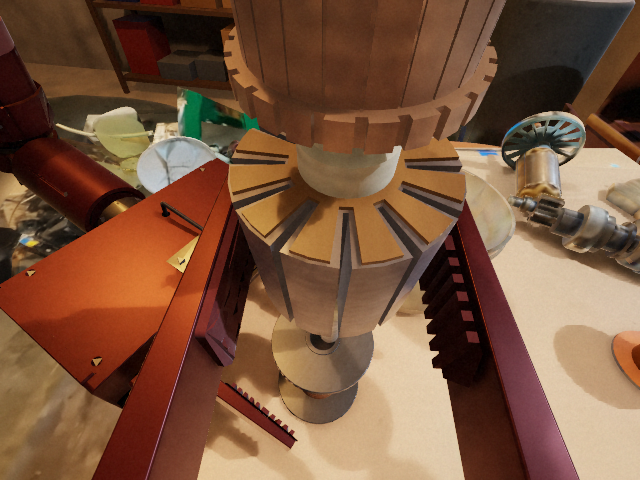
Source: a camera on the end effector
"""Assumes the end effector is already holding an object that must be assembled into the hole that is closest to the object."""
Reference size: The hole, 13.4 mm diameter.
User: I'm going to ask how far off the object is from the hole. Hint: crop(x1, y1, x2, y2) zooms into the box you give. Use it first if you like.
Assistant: crop(290, 280, 390, 380)
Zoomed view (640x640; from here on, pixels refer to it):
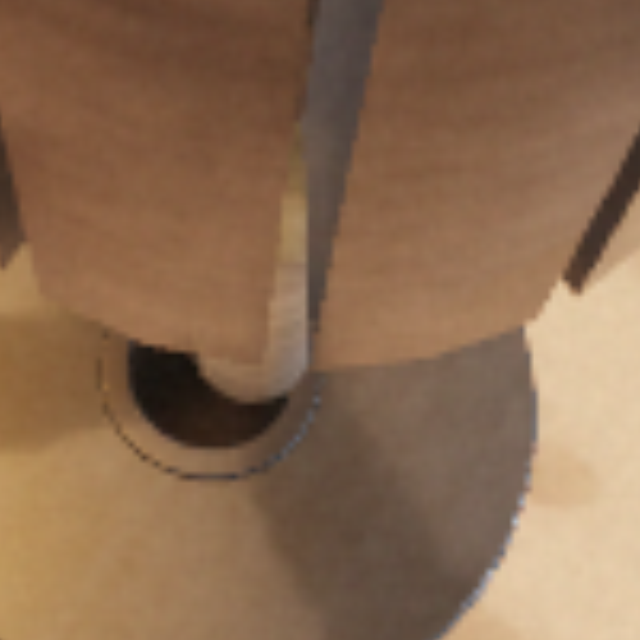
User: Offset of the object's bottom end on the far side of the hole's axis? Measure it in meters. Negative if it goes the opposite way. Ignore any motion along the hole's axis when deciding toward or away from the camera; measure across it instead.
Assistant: 0.0018
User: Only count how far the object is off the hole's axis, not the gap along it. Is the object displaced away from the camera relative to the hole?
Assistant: Yes
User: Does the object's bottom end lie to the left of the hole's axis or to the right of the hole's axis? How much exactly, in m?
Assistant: right, 0.0032 m
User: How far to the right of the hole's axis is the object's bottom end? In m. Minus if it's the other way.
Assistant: 0.0032
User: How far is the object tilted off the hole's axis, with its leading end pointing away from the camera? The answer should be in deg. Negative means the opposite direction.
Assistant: 10.8
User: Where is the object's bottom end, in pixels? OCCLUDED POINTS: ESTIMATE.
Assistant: (251, 343)
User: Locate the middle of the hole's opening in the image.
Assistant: (210, 367)
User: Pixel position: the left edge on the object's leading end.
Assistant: (192, 336)
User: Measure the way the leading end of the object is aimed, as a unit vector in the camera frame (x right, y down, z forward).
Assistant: [0.00, 0.54, 0.84]
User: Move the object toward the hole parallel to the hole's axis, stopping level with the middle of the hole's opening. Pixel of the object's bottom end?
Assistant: (250, 352)
